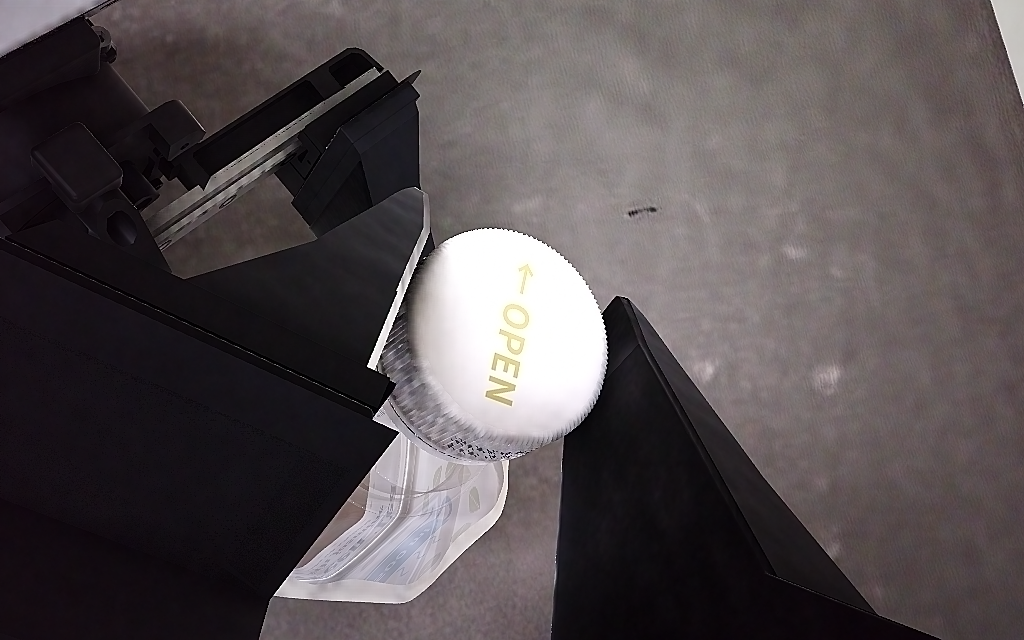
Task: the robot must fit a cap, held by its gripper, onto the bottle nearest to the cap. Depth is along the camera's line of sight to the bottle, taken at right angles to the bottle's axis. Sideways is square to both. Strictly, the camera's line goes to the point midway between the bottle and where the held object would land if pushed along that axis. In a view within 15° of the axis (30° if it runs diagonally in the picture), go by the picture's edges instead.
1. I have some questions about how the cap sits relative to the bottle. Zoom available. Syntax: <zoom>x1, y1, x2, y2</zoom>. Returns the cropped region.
<zoom>330, 110, 770, 550</zoom>
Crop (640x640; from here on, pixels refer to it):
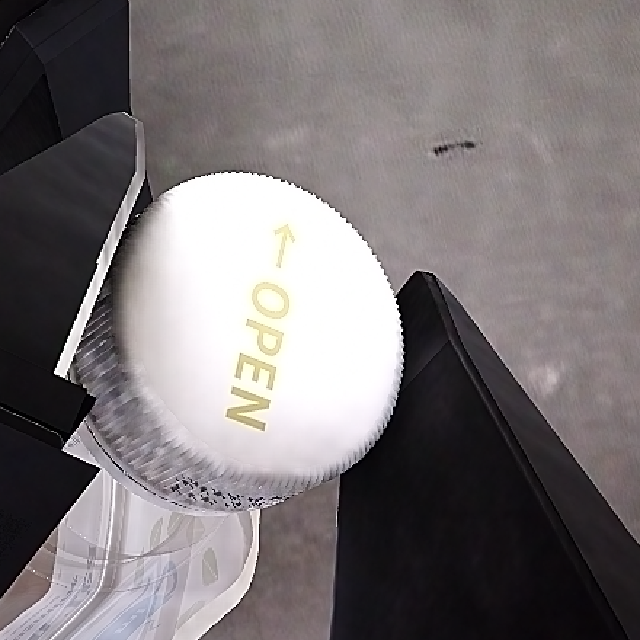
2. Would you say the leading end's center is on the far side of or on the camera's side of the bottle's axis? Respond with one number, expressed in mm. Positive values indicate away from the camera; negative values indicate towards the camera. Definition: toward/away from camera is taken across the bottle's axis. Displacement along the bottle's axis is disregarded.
5.9
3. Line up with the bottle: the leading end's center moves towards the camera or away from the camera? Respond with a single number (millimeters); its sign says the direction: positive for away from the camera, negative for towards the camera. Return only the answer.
-5.9
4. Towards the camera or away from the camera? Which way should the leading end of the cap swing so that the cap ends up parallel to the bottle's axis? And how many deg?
7° away
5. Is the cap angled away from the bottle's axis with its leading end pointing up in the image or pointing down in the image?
Down
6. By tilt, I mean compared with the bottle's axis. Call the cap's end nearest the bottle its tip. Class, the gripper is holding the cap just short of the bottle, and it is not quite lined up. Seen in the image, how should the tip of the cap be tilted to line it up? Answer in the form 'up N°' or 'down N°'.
up 3°
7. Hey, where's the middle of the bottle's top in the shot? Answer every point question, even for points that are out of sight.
(145, 432)
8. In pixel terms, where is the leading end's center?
(199, 366)
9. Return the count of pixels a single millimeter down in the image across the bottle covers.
10.0
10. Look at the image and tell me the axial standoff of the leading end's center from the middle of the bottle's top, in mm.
5.5
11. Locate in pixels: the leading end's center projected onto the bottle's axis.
(163, 425)
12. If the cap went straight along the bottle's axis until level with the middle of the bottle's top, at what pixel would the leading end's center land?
(180, 375)
